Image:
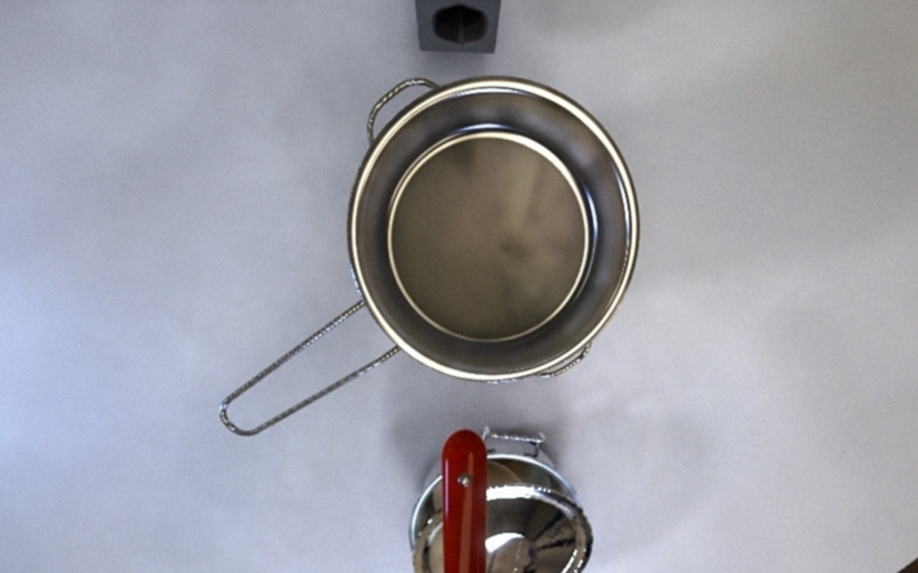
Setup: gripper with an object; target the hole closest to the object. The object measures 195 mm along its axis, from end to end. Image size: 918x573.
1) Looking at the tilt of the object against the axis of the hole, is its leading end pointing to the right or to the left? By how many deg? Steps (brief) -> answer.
Leading end at (464, 429)
30 mm back along its center line: (464, 509)
If it were straight, that would be at (465, 509)
The difference has a component of 0.5 px to the left
At about 2.65 px/mm, that's 0.5 / 2.65 = 0.2 mm
Its tail end leans asin(0.2 / 30) = 0° that way
Answer: 0 degrees
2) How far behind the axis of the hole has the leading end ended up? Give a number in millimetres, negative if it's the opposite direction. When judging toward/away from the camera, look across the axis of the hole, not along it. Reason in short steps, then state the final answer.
Leading end at (464, 429), hole at (460, 24)
Gap along the axis ≈ 159.6 mm
Pushed straight in, it lands at (461, 31)
Its miss has a component of 6.5 px away from the viewer
Scale that way ≈ 2.17 px/mm
Offset = 6.5 / 2.17 = 3.0 mm
Answer: 3.0
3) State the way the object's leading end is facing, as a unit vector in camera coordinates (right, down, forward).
[0.00, -1.00, 0.05]
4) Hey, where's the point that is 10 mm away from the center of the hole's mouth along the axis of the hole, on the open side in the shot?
(460, 49)
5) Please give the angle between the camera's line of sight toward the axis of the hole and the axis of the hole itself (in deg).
47 degrees
